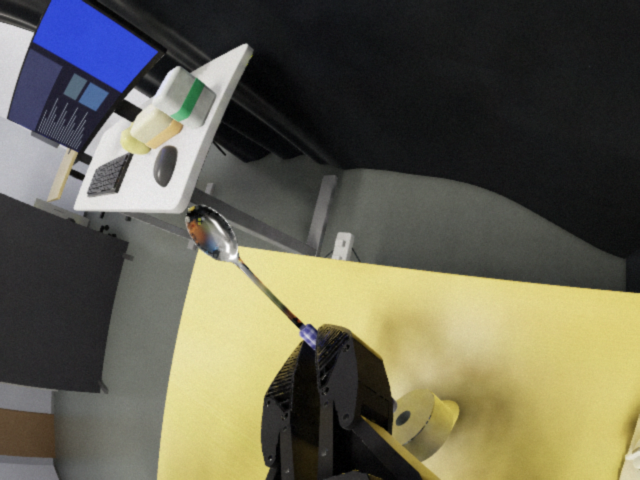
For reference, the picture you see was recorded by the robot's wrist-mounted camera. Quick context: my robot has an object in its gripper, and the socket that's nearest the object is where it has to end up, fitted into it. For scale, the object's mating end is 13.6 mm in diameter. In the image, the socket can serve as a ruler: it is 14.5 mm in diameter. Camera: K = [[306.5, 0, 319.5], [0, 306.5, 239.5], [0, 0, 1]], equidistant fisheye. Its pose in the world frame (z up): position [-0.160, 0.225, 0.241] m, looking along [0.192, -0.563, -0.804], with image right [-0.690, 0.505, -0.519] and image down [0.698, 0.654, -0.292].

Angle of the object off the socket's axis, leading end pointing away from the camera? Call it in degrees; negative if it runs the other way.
8
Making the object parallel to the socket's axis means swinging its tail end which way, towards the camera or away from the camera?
Away
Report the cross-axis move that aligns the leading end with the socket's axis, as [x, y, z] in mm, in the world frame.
[-2.7, 2.9, 4.5]
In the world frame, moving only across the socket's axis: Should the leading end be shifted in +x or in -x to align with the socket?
-x
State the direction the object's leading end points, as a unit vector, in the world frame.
[0.06, 0.77, -0.64]
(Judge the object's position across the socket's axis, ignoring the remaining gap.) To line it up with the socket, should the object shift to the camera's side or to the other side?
the camera's side
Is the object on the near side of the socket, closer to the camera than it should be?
No
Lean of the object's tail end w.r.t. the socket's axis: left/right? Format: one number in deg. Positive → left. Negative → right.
0
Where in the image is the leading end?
(393, 410)
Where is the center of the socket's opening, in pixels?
(403, 418)
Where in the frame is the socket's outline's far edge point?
(399, 415)
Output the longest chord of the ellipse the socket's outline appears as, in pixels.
19 px
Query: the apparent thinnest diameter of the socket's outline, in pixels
10 px
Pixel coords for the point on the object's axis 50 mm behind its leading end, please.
(351, 373)
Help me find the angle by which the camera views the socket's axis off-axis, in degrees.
58 degrees
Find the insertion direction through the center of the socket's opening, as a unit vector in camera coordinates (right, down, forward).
[0.70, 0.71, -0.04]
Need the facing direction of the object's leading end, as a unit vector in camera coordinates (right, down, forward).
[0.68, 0.73, 0.09]
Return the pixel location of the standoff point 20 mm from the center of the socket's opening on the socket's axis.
(386, 403)
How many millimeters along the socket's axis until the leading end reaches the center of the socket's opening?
8 mm
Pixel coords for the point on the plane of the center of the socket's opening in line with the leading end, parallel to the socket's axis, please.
(399, 415)
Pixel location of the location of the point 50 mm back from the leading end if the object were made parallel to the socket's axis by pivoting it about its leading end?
(348, 371)
